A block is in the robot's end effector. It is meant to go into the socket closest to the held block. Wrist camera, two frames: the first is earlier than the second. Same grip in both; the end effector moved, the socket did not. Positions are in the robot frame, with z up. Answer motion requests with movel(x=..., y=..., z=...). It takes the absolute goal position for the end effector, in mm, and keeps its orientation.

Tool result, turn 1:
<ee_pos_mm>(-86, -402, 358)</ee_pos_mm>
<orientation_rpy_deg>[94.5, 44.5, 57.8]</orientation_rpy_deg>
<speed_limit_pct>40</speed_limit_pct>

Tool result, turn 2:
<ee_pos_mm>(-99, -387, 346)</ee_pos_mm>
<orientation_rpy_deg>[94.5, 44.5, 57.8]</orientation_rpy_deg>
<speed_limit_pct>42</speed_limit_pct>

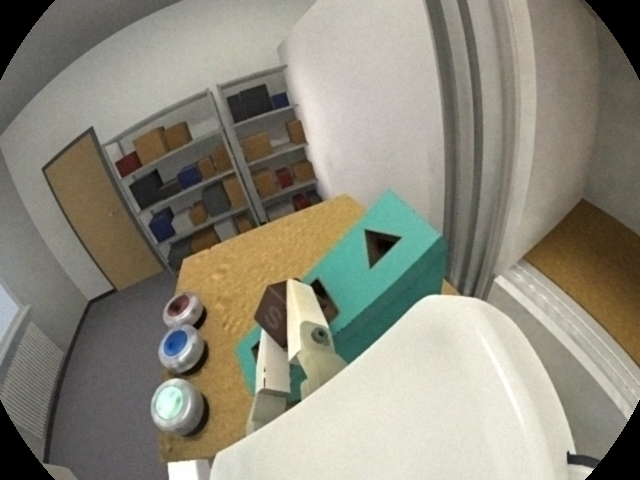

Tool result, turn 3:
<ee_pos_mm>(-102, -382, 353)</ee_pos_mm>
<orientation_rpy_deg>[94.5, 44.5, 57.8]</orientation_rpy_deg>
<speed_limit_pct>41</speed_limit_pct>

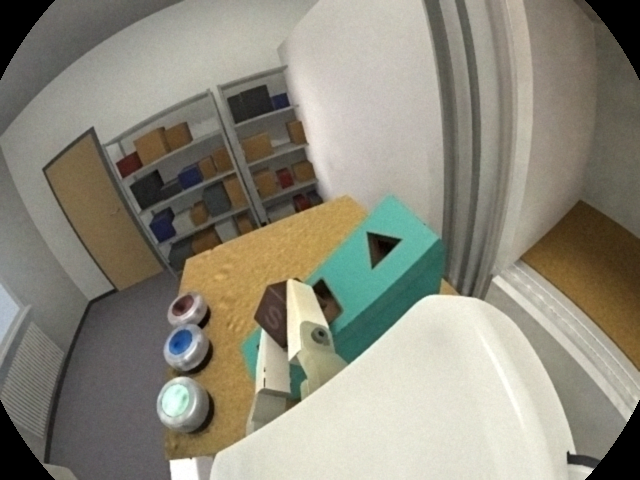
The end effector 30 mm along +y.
movel(x=-102, y=-352, z=353)

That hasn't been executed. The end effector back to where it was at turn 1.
movel(x=-86, y=-402, z=358)
